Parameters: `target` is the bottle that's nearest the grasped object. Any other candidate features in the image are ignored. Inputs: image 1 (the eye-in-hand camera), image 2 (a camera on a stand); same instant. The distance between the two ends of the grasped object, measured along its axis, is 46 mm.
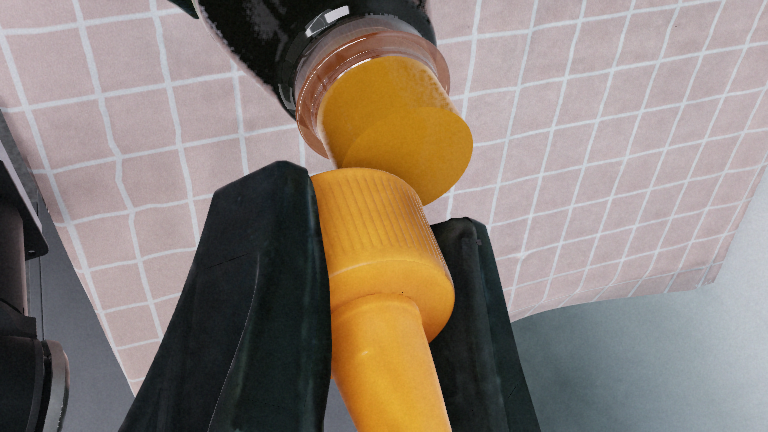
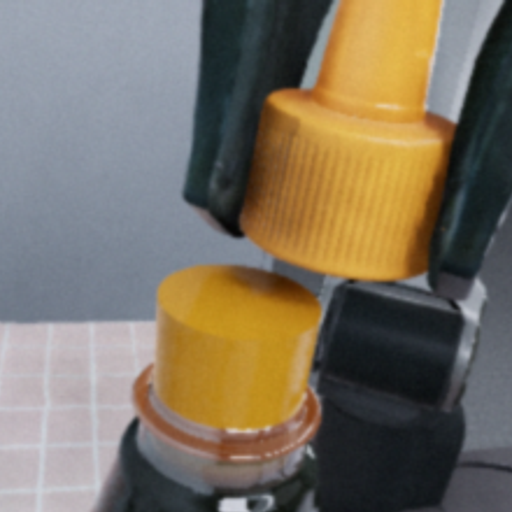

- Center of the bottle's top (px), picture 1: (408, 164)
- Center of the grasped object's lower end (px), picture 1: (335, 235)
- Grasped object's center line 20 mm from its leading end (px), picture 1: (367, 326)
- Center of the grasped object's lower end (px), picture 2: (336, 238)
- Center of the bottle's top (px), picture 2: (239, 298)
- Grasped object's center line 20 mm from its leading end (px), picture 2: (367, 110)
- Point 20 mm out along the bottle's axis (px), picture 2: (257, 171)
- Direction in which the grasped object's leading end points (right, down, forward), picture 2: [-0.14, 0.86, 0.49]
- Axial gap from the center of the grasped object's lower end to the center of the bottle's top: 8.2 mm
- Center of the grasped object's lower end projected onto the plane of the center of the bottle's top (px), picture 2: (327, 284)
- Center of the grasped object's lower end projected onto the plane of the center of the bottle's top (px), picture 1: (322, 203)
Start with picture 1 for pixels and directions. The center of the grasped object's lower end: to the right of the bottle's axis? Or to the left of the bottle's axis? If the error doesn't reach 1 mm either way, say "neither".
Left
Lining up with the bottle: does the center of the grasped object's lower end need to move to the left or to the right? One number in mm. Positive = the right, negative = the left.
16.9
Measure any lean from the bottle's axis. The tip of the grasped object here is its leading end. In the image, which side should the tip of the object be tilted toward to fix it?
Left
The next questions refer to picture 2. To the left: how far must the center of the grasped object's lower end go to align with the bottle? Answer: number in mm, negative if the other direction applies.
13.3
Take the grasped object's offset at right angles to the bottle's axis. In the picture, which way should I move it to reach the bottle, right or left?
left
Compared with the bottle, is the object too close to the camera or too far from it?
Too far
